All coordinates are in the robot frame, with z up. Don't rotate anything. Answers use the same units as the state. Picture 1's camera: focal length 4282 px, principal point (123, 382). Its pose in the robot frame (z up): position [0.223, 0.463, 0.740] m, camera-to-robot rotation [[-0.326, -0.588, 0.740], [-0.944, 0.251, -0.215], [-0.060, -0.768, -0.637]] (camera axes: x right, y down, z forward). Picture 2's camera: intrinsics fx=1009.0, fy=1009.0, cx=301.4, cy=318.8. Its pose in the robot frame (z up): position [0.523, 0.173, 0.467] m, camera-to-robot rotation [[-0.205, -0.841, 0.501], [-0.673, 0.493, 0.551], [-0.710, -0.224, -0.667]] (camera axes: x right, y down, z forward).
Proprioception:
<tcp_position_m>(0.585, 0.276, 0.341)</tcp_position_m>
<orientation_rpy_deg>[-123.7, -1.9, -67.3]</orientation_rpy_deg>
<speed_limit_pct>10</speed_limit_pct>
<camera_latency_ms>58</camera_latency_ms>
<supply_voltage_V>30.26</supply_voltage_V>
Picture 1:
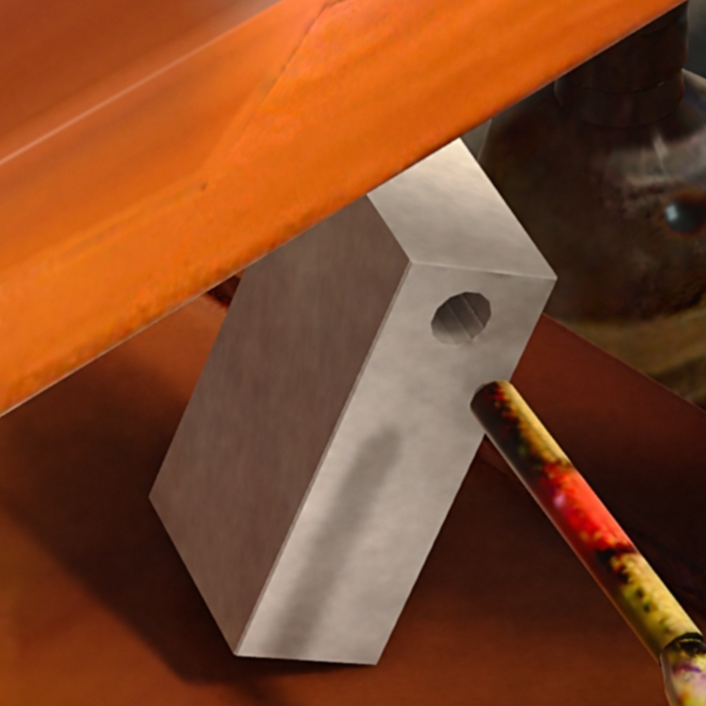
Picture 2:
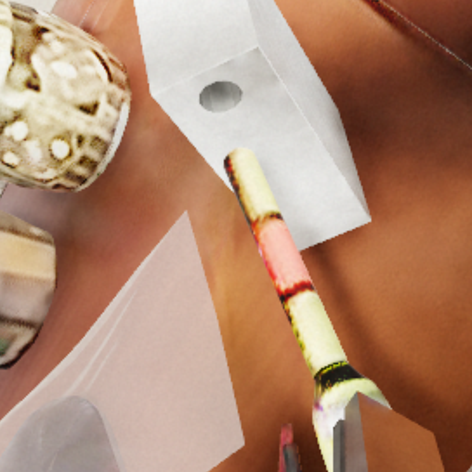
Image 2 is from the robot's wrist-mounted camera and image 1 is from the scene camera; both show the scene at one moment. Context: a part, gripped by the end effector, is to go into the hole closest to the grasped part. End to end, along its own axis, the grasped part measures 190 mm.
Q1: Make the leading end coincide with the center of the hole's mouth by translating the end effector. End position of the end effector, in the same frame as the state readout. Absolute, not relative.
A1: (0.599, 0.274, 0.344)

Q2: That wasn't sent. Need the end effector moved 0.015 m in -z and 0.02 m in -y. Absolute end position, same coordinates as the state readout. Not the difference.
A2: (0.585, 0.256, 0.326)

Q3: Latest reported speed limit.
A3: 10%
